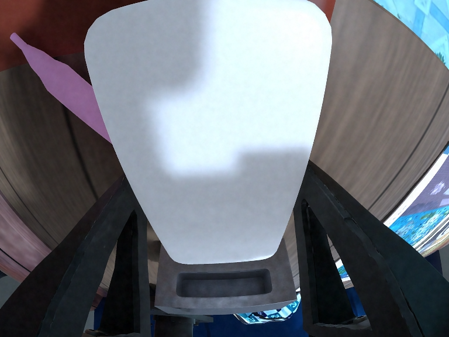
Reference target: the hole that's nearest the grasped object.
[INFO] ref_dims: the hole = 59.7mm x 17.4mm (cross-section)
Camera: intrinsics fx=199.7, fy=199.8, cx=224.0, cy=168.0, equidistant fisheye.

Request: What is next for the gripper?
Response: Swing the grasped object's back end 3° to the right, pivoting on its leading end. Shift the grasped object 1.8 mm to the right and 15.6 mm nearer to the camera. Then guide it straight in.
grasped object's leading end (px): [223, 251]
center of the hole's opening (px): [224, 284]
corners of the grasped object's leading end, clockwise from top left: [182, 242], [263, 237], [267, 259], [180, 265]
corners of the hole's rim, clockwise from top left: [177, 271], [269, 268], [273, 292], [175, 296]
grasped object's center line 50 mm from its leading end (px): [219, 198]
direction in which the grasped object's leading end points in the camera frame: [0.03, 0.74, 0.67]
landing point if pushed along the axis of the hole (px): [223, 261]
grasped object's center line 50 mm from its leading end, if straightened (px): [226, 199]
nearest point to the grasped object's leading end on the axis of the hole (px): [225, 276]
